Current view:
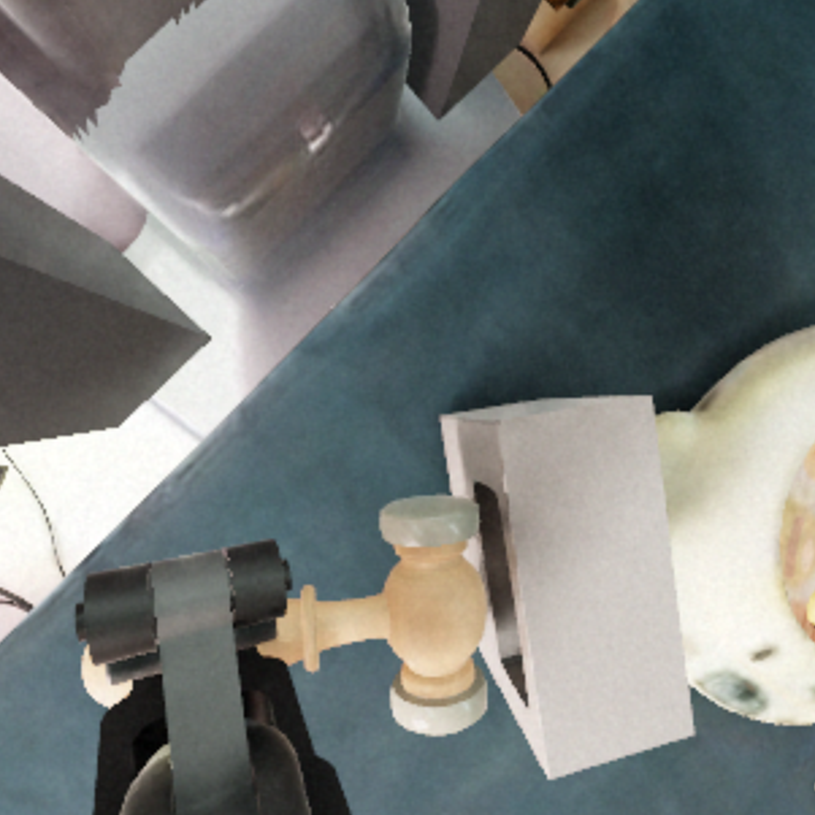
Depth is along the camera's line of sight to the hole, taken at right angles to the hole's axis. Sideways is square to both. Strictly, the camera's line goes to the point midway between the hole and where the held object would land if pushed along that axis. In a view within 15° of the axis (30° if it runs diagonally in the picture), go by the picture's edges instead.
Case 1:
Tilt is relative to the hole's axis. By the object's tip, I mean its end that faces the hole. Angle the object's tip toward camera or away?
toward
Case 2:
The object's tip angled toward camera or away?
away
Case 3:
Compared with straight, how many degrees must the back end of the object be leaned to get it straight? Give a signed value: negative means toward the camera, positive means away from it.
+6°
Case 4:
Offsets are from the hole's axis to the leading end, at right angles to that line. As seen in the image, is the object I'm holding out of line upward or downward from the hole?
downward
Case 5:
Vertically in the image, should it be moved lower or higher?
Higher
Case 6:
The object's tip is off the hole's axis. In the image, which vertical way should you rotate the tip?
Up
